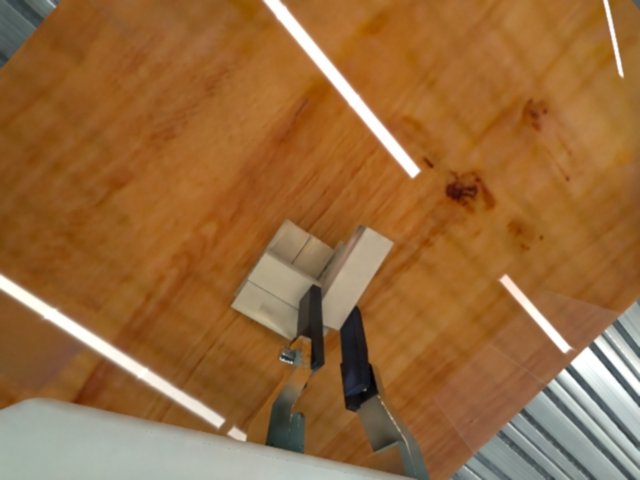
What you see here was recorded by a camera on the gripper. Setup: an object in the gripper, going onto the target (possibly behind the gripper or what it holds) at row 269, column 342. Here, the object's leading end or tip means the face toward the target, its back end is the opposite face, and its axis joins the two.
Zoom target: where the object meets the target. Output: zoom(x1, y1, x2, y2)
zoom(280, 190, 440, 350)
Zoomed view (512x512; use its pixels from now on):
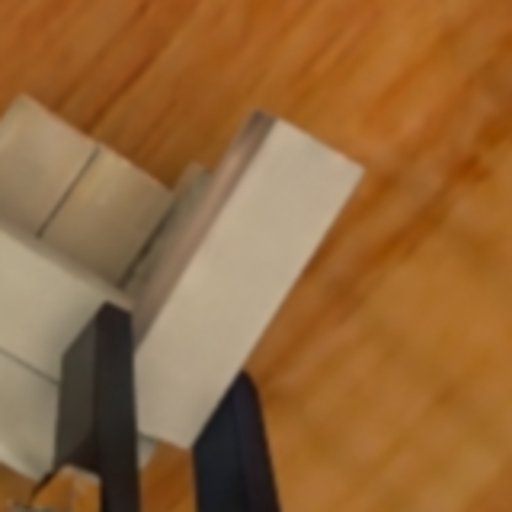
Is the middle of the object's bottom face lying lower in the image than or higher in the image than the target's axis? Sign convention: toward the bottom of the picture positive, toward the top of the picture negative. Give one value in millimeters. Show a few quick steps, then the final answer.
Leading end at (210, 266), target at (199, 253)
Gap along the axis ≈ 17.3 mm
Pushed straight on, it lands at (195, 246)
Its miss has a component of 7.0 px toward the top of the picture
Scale that way ≈ 3.66 px/mm
Offset = 7.0 / 3.66 = 1.9 mm
So: -1.9
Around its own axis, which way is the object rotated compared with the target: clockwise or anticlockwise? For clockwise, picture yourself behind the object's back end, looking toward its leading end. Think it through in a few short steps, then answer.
Across its leading end, its midline runs from (132, 394) to (293, 130)
Matched to the target, that would run from (125, 391) to (300, 134)
So it's rolled about 3° anticlockwise
So: anticlockwise
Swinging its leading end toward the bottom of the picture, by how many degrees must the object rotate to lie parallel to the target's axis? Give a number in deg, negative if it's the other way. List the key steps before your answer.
Leading end at (210, 266)
10 mm back along its center line: (224, 284)
If it were straight, that would be at (221, 280)
The difference has a component of 4.6 px toward the bottom of the picture
At about 4.32 px/mm, that's 4.6 / 4.32 = 1.1 mm
Its back end leans asin(1.1 / 10) = 6° that way, so its leading end points toward the top of the picture
So: +6
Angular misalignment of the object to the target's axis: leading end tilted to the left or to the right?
left
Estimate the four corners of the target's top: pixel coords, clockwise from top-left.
(202, 166), (278, 214), (196, 338), (120, 293)
